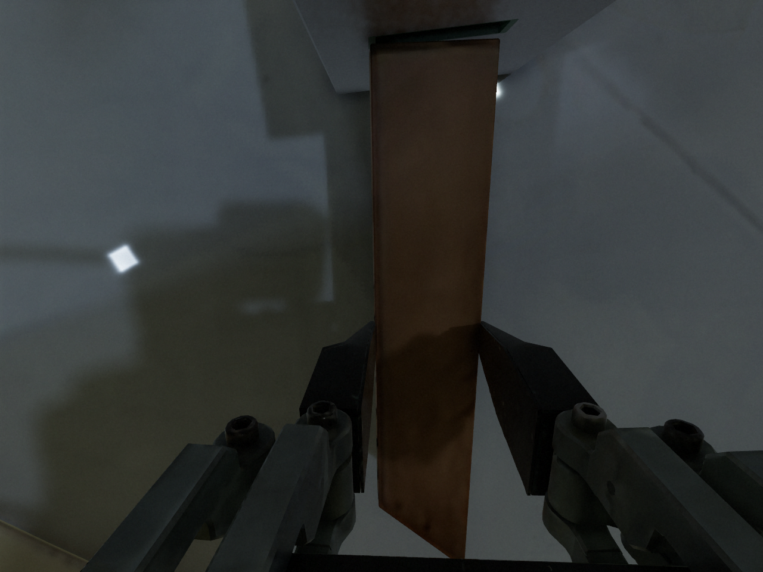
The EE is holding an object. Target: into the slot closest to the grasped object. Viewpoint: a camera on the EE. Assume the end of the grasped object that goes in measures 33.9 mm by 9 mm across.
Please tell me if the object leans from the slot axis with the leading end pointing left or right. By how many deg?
6° right

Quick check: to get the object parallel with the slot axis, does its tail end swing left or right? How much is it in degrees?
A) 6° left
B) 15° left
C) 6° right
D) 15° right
C

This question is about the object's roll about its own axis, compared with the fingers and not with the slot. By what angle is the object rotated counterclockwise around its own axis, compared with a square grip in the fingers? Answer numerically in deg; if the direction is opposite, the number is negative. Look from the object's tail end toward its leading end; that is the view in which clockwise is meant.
-6

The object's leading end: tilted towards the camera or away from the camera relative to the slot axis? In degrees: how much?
0°

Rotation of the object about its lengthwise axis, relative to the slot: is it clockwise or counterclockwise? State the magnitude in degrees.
3° clockwise
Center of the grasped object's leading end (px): (432, 42)
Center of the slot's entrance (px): (440, 34)
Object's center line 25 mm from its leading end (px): (430, 142)
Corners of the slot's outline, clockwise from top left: (375, 36), (511, 20), (499, 32), (375, 48)
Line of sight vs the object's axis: 76°
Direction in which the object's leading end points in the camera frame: [-0.02, -0.95, -0.30]
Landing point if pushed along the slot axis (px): (432, 35)
